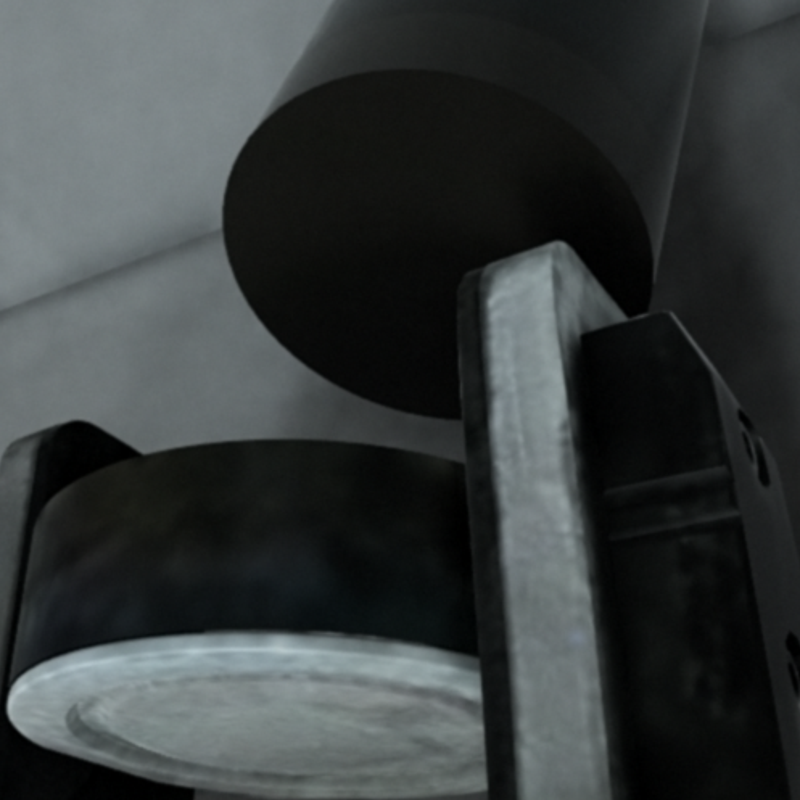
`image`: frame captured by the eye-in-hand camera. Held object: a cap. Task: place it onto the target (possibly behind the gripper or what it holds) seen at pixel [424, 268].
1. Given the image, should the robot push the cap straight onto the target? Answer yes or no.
No. Tilt the cap's rear end 18 degrees left and 9 degrees towards the camera, pivoting on its leading end. Shift the cap 1 mm towards the camera. Then guide it straight on.

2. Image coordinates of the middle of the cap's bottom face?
(303, 568)

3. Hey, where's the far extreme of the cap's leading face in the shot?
(261, 649)

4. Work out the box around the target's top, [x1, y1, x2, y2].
[223, 69, 654, 421]

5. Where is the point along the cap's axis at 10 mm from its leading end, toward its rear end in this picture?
(298, 700)

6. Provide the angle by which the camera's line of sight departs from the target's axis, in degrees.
41

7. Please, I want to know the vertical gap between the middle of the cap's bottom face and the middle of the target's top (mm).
35

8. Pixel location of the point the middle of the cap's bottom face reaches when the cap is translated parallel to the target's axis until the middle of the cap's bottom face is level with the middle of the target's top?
(418, 275)

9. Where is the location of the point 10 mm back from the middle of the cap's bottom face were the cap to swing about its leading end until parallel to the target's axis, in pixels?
(258, 682)
